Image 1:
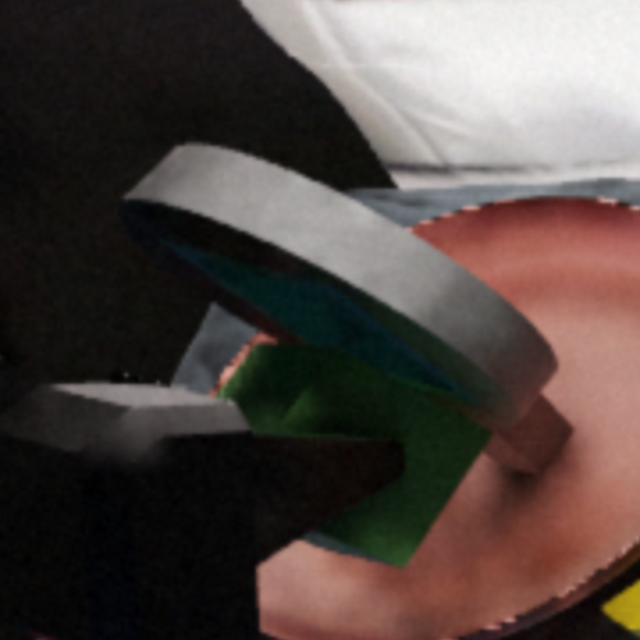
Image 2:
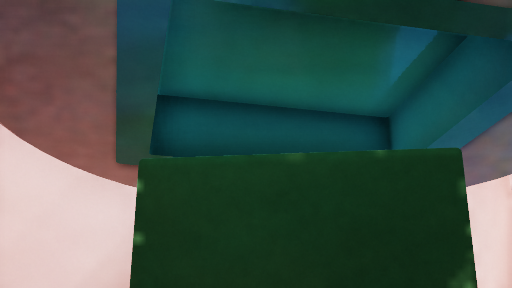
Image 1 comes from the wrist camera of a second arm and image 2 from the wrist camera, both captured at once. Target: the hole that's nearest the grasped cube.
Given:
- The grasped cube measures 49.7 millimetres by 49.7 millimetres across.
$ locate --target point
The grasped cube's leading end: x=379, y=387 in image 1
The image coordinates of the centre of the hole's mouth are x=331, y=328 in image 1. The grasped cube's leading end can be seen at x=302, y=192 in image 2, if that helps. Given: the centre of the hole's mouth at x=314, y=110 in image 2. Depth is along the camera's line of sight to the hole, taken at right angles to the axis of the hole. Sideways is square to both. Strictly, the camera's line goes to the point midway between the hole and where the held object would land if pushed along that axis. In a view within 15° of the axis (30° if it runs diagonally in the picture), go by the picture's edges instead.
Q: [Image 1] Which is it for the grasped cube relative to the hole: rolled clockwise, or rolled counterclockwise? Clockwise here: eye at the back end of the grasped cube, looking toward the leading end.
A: counterclockwise

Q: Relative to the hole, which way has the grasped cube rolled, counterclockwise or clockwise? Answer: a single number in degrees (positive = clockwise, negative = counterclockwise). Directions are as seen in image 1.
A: -20

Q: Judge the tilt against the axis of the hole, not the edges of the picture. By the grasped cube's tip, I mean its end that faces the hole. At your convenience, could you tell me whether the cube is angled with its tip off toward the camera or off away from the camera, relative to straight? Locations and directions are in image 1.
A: Toward

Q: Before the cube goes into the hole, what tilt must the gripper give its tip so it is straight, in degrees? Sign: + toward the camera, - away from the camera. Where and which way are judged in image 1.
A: -2°

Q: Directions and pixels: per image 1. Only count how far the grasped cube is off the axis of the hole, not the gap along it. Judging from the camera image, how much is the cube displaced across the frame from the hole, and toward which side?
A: 19.1 mm toward the right

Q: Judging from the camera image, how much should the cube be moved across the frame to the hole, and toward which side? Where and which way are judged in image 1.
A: 19.1 mm toward the left

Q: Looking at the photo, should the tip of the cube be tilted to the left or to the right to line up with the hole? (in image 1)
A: To the right.

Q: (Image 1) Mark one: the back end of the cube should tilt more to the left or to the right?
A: left

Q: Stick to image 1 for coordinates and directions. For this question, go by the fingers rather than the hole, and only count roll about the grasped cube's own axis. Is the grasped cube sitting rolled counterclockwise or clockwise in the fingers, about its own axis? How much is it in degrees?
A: counterclockwise, 10°

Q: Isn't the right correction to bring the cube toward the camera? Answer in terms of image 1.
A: Yes

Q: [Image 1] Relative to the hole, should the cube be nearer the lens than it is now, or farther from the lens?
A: Nearer
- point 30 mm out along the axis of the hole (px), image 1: x=262, y=407
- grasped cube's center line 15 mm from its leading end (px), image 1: x=350, y=427
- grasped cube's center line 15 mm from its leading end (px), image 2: x=304, y=271
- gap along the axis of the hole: 6.9 mm
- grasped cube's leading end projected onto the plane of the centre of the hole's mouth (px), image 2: x=301, y=159
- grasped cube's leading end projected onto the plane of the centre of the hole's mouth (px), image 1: x=393, y=370

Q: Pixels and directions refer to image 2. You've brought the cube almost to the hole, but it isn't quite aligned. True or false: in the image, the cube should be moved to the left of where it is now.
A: False
